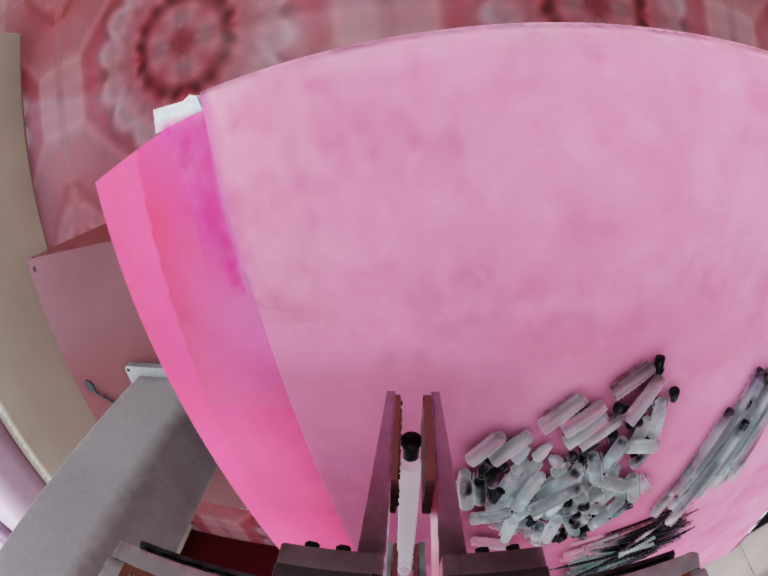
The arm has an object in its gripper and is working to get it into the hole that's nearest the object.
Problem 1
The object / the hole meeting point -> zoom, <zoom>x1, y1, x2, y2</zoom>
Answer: <zoom>360, 410, 460, 510</zoom>
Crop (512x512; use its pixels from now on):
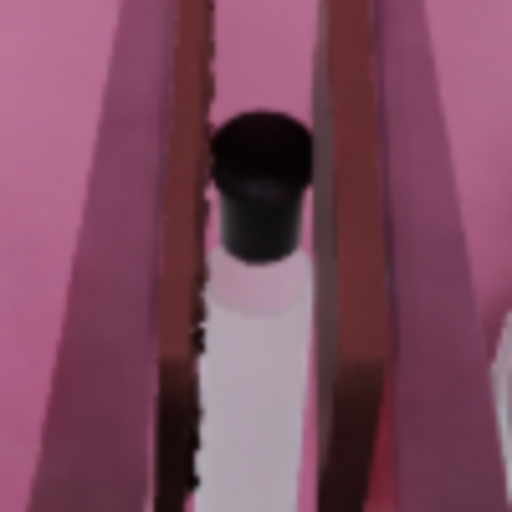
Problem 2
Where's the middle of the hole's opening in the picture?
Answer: (257, 275)
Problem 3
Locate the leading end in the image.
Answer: (260, 233)
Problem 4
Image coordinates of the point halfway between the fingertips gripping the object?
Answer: (267, 15)
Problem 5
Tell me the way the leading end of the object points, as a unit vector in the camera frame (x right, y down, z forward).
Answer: [0.03, 0.91, 0.42]
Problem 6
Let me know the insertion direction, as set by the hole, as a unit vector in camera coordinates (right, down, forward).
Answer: [0.02, 0.93, 0.37]
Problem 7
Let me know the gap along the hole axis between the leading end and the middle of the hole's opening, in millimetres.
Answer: 2.7 mm
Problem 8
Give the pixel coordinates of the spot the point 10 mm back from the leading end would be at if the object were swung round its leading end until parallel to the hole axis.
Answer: (263, 151)
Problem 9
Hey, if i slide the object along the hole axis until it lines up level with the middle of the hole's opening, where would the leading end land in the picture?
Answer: (259, 253)
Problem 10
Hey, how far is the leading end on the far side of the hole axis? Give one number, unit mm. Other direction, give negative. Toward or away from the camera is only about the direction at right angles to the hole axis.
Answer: 2.5
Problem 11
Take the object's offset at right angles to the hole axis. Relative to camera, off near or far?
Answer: Far
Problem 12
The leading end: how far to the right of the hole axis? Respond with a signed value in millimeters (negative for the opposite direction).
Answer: 0.0
